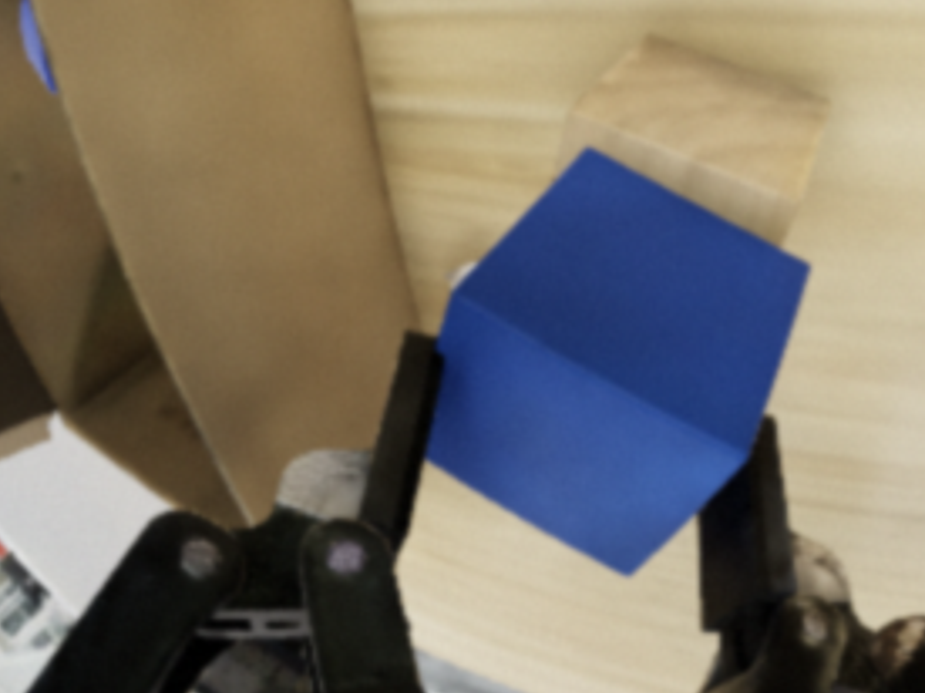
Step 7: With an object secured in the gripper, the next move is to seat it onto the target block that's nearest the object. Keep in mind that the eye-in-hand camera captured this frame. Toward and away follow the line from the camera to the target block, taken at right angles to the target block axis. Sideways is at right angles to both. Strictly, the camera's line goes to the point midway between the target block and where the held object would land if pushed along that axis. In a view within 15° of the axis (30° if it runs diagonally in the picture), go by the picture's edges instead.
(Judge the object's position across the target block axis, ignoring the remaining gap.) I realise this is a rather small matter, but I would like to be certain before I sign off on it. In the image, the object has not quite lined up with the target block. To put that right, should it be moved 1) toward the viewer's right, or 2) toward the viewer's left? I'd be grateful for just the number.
2
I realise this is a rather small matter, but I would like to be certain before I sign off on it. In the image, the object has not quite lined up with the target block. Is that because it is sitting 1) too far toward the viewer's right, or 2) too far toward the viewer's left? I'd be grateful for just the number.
1
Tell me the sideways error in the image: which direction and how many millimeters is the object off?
Right, 4.9 mm
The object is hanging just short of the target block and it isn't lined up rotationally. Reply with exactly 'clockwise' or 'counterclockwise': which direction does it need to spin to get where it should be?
counterclockwise
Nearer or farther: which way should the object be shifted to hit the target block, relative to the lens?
Nearer
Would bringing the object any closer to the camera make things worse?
No
